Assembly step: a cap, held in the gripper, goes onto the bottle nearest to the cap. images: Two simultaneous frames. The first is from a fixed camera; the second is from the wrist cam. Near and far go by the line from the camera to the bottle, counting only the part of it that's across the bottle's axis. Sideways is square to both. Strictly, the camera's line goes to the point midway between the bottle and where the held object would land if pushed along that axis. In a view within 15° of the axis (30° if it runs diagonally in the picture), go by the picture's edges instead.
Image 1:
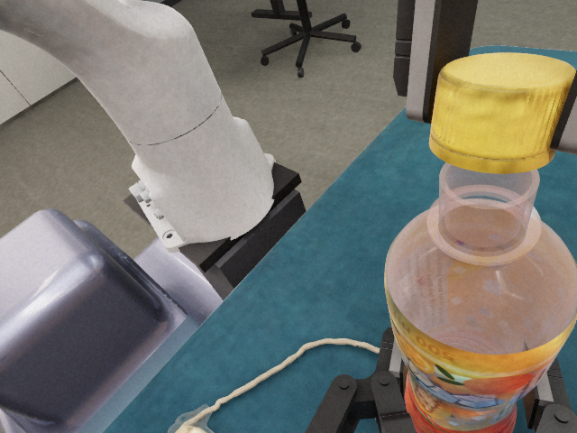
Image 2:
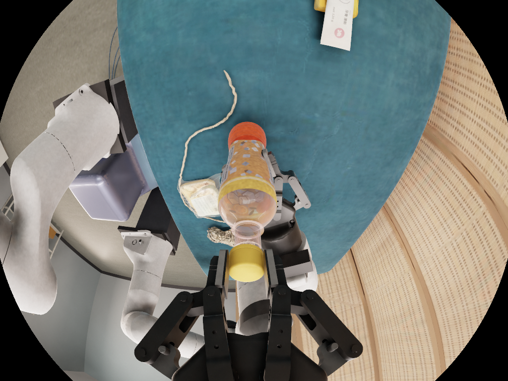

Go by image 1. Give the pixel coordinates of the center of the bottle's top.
(487, 176)
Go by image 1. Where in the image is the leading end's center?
(488, 145)
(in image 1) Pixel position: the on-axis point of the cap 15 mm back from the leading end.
(500, 90)
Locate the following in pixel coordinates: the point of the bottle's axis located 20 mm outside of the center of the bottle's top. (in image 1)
(496, 116)
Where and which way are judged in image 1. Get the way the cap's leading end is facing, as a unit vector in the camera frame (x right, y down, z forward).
[0.11, 0.80, 0.59]
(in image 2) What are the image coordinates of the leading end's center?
(246, 255)
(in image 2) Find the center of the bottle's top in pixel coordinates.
(247, 248)
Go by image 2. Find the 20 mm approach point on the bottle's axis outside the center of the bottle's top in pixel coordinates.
(248, 267)
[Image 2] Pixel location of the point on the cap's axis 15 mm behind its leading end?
(246, 268)
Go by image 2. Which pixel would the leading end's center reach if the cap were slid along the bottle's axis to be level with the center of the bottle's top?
(246, 246)
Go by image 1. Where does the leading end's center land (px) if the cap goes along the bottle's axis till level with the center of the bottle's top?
(485, 168)
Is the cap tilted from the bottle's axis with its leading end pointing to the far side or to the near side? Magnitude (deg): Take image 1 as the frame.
Near side, 14 degrees
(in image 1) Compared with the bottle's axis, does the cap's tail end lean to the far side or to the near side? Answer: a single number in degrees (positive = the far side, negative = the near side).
14
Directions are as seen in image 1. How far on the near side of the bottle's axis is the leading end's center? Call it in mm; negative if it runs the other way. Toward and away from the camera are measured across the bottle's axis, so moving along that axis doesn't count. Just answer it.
-3.0
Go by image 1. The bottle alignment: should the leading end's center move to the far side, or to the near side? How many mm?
Near side, 3.0 mm
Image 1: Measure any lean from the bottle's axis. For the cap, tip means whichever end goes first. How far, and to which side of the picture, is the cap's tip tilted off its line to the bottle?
4° to the left
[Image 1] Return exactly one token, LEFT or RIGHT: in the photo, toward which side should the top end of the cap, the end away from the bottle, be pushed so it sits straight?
LEFT
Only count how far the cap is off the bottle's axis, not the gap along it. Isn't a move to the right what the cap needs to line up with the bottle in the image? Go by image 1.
Yes
